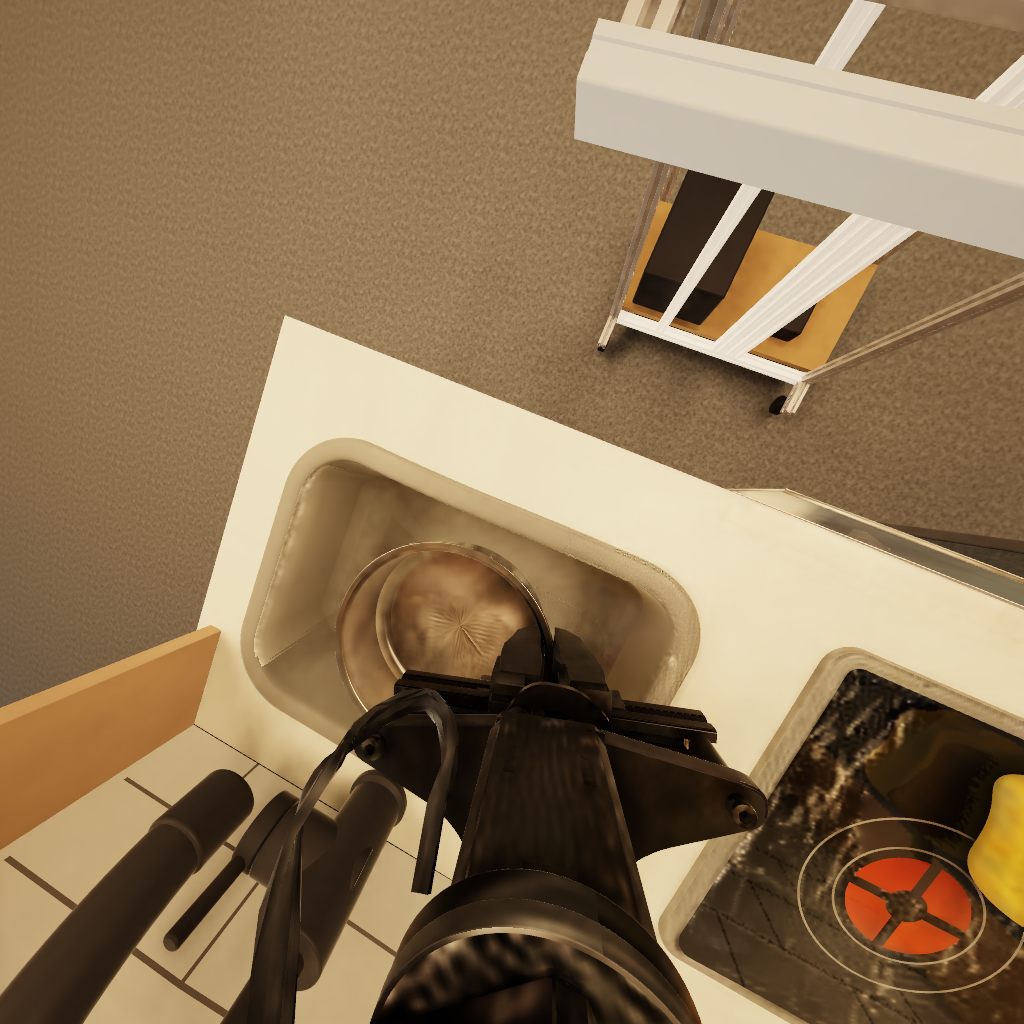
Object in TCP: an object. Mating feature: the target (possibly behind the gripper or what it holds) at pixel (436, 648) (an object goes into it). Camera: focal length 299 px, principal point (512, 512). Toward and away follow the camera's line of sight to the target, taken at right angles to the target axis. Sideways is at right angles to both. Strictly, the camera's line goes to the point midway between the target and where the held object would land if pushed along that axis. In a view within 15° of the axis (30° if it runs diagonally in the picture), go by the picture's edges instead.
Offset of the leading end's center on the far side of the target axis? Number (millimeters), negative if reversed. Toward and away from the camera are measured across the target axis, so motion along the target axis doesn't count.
-25.9
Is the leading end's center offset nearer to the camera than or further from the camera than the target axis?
Nearer
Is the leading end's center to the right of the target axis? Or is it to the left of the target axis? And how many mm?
Right, 2.5 mm
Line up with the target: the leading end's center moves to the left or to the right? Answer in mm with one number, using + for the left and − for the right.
2.5
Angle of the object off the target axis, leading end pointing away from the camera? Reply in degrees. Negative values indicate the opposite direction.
0
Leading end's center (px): (460, 624)
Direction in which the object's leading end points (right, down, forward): [0.16, -0.09, 0.98]
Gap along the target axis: 8.9 mm
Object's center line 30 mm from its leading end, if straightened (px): (437, 656)
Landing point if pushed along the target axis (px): (465, 617)
